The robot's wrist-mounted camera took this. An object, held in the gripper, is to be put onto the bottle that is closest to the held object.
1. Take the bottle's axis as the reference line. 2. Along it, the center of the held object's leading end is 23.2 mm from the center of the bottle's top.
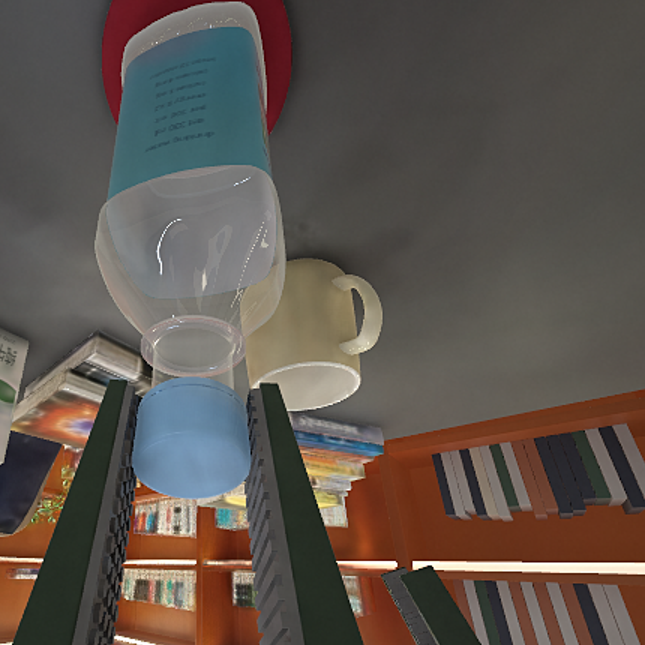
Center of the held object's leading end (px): (192, 416)
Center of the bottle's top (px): (193, 352)
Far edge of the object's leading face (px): (191, 449)
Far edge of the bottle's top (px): (192, 378)
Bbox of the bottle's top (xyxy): [140, 318, 246, 378]
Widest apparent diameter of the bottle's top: 106 px
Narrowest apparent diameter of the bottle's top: 60 px
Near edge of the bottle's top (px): (193, 318)
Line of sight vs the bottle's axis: 57°
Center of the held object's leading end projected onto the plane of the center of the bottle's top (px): (192, 349)
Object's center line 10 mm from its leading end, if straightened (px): (191, 449)
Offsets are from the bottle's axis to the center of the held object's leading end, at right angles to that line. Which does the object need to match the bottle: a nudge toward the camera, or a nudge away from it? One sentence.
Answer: It needs a nudge away from the camera.
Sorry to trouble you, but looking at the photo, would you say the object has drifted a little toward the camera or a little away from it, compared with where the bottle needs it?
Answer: toward
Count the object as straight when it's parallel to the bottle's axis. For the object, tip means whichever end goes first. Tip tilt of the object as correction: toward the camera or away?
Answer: As correction, the tip should be tilted 19° toward the camera.
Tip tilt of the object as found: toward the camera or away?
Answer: As found, the tip is tilted 19° away from the camera.
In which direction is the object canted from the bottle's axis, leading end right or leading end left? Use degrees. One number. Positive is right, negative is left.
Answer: 0
